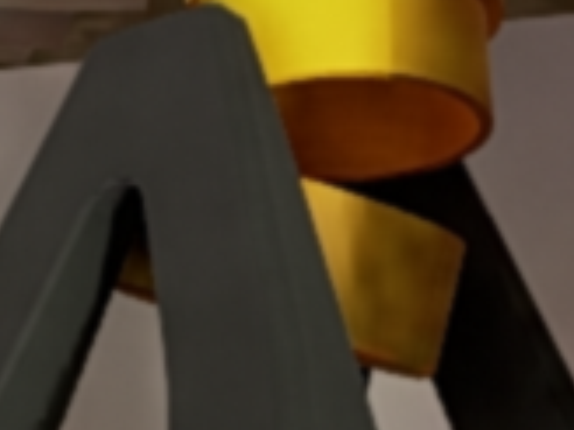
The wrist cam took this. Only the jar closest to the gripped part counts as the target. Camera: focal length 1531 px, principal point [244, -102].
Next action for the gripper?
Tilt the gripped part's back end 15° right and 12° to the near side, pivoting on its leading end. Move the gripped part 4 mm right and 4 mm to the near side. Then push it straight on.
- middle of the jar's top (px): [345, 129]
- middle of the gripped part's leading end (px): [299, 200]
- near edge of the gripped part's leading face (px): [286, 173]
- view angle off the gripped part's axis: 83°
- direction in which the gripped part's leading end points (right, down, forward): [0.27, -0.92, 0.29]
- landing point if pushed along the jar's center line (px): [299, 146]
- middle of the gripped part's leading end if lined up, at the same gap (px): [345, 185]
